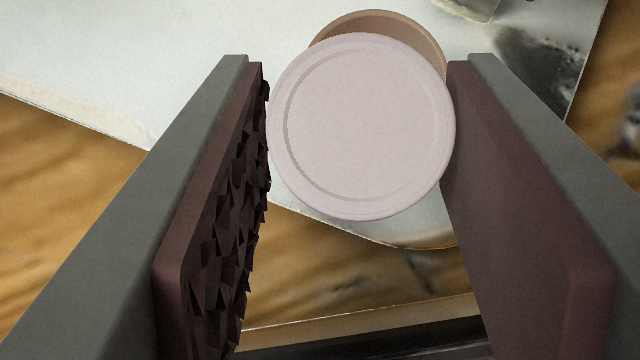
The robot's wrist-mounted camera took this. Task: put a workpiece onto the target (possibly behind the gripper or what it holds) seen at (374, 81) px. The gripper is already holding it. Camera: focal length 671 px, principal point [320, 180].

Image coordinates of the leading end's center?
[358, 131]
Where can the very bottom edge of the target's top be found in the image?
[374, 158]
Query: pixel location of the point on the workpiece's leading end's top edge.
[358, 42]
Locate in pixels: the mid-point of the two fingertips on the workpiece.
[357, 125]
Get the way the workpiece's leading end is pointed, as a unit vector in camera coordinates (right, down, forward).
[0.01, 0.08, 1.00]
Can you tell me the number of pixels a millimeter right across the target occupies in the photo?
7.1
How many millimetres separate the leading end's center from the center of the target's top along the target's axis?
Can't tell exactly from nearly end-on: about 2 to 13 mm. A look from the side would help.
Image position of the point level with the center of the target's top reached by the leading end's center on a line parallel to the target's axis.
[356, 138]
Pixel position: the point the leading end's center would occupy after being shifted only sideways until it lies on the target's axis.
[377, 70]
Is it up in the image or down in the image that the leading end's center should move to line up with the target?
up
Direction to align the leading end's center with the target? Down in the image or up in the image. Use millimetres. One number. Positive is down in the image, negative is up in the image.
-8.1
